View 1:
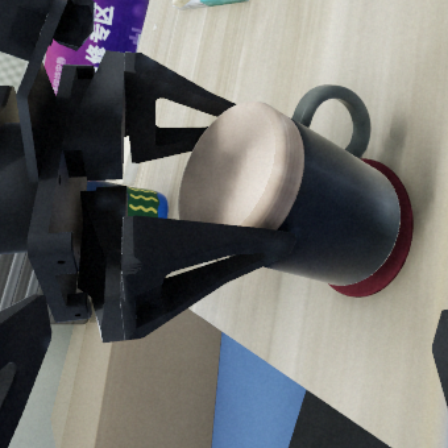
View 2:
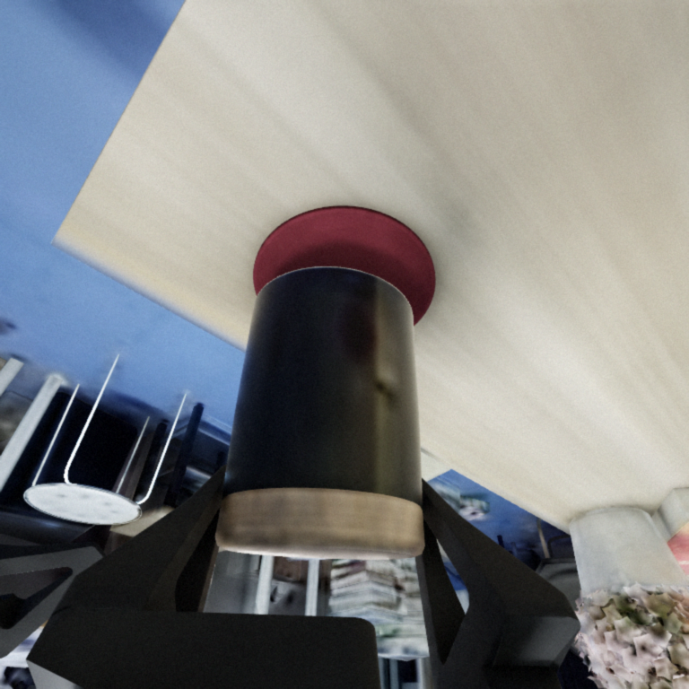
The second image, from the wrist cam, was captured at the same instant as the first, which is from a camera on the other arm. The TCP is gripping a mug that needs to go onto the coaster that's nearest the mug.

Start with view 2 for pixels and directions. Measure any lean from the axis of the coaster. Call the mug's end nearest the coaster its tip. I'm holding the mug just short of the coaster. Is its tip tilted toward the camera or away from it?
Toward the camera.
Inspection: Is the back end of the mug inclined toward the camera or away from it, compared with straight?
The back end is inclined 12° away from the camera.
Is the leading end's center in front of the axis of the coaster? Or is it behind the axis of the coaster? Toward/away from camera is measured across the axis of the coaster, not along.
Behind
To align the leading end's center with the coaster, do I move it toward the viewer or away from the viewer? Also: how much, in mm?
Toward, 5.6 mm
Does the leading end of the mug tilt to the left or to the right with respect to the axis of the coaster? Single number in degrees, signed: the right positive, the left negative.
0
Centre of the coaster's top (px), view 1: (352, 224)
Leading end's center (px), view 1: (344, 222)
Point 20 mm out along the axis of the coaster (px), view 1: (331, 220)
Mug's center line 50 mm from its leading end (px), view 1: (295, 200)
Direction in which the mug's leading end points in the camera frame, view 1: [0.68, 0.37, 0.63]
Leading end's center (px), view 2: (333, 318)
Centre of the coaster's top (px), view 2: (344, 290)
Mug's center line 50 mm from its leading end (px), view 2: (328, 413)
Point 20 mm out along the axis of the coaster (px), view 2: (344, 317)
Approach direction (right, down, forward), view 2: [0.02, -0.75, 0.66]
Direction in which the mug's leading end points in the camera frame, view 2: [0.03, -0.86, 0.50]
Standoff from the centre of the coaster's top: 15.2 mm
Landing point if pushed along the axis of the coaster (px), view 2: (334, 298)
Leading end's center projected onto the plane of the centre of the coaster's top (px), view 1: (360, 225)
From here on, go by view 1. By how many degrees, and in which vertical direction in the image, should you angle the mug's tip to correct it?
8° up
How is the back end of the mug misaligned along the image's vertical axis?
Tilted up
